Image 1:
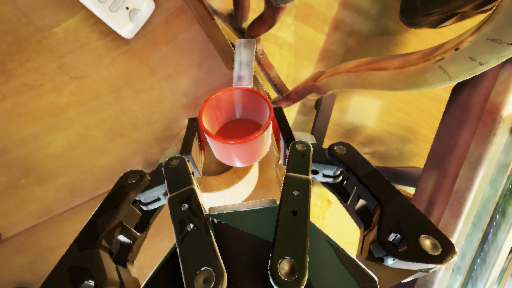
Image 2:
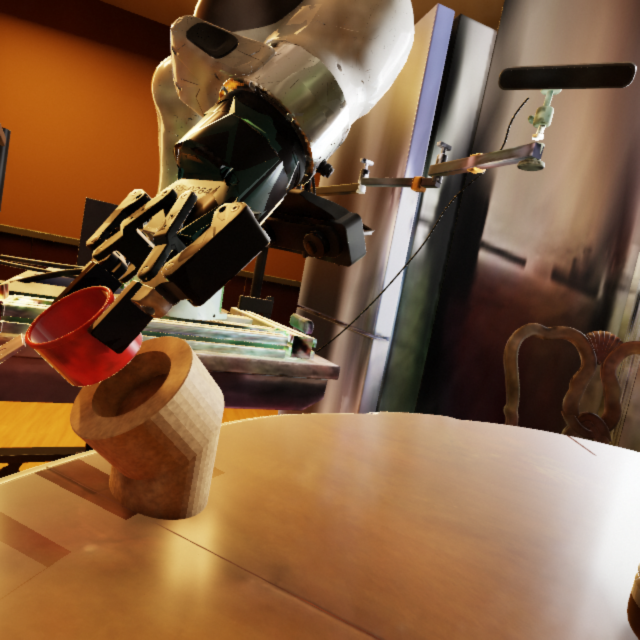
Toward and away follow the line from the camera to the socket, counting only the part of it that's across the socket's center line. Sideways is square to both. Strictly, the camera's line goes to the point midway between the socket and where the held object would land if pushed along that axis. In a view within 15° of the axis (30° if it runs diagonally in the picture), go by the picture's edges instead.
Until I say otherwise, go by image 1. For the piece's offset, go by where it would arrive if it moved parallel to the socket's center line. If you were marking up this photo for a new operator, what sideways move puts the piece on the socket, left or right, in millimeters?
Left, 24.8 mm
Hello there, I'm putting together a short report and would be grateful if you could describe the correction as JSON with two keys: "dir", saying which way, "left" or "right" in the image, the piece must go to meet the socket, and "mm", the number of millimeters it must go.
{"dir": "left", "mm": 24.8}
